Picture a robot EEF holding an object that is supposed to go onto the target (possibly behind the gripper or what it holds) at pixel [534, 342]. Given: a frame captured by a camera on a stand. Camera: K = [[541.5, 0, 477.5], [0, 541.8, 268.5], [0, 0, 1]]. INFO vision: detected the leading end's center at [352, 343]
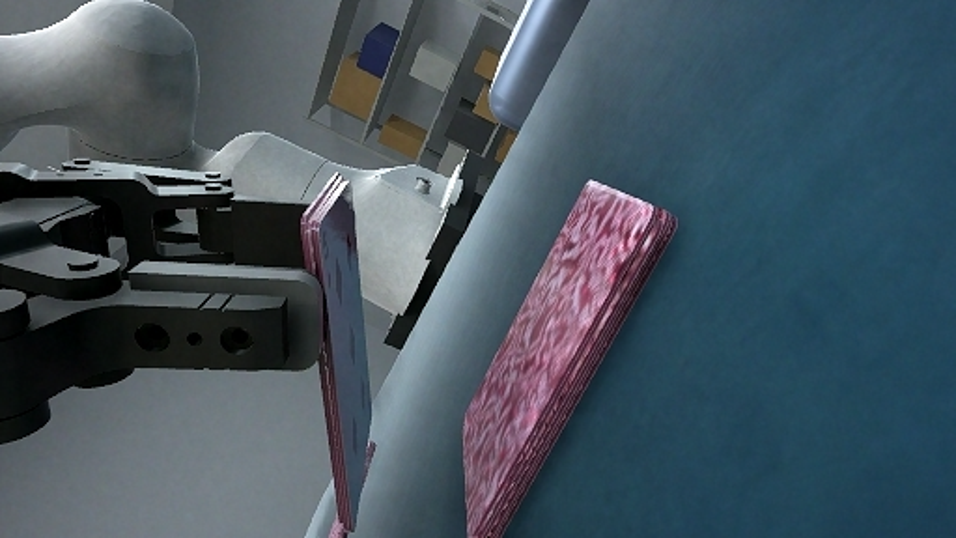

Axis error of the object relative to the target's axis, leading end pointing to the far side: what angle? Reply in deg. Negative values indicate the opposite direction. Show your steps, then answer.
If it were straight, the object would be seen about 90° from end-on
It's seen about 98° from end-on
Its rear end leans 98 - 90 = 8° to the far side, so its leading end points to the near side
Answer: -8

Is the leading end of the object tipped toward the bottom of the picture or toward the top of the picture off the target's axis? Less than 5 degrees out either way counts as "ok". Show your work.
Leading end at [352, 343]
10 mm back along its center line: [317, 345]
If it were straight, that would be at [320, 330]
The difference has a component of 15.6 px toward the bottom of the picture
At about 3.54 px/mm, that's 15.6 / 3.54 = 4.4 mm
Its rear end leans asin(4.4 / 10) = 26° that way, so its leading end points toward the top of the picture
Answer: Up

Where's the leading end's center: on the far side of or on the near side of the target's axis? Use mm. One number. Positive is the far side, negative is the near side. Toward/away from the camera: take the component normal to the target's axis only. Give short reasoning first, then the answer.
Leading end at [352, 343], target at [534, 342]
Gap along the axis ≈ 43.2 mm
Pushed straight on, it lands at [485, 399]
Its miss has a component of 23.6 px to the far side
Scale that way ≈ 0.97 px/mm
Offset = 23.6 / 0.97 = 24.3 mm
Answer: 24.3

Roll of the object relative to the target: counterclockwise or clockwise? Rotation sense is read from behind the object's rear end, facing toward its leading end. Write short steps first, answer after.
Across its leading end, its midline runs from [337, 196] to [364, 466]
Matched to the target, that would run from [339, 194] to [363, 472]
So it's rolled about 4° clockwise
Answer: Clockwise
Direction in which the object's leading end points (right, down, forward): [1.00, -0.04, 0.09]
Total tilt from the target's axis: 27 degrees
